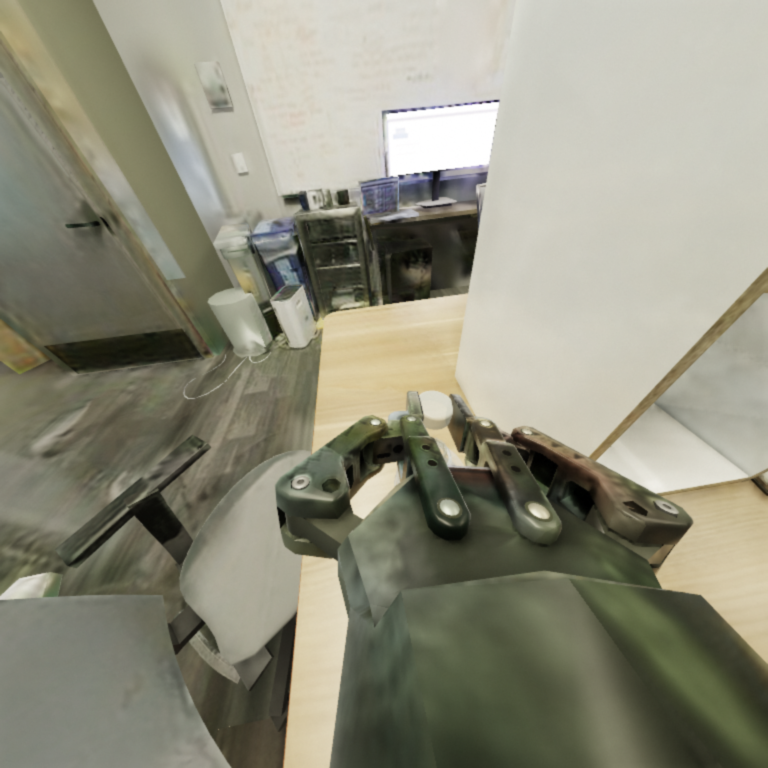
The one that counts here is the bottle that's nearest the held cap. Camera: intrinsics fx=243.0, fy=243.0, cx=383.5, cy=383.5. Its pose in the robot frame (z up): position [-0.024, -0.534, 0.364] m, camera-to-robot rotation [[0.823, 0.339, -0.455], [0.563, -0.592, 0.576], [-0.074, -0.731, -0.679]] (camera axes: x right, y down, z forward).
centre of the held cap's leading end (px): (432, 414)
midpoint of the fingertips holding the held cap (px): (431, 404)
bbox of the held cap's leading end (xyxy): [413, 400, 451, 429]
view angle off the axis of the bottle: 32.8 degrees
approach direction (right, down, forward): [0.07, 0.73, 0.68]
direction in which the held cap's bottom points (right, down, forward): [-0.04, 0.71, 0.70]
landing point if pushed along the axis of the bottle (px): (429, 443)

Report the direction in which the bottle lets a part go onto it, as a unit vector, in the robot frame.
[0.00, 0.00, -1.00]

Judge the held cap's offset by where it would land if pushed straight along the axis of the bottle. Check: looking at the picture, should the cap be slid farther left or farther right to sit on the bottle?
Farther right

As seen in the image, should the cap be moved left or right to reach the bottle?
Right

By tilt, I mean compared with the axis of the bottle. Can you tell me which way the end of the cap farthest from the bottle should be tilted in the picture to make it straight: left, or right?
Left

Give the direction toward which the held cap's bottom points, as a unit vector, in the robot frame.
[-0.11, -0.04, -0.99]

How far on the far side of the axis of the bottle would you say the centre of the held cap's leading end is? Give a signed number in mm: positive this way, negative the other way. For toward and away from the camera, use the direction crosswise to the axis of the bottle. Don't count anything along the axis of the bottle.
3.2

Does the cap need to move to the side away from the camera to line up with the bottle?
No
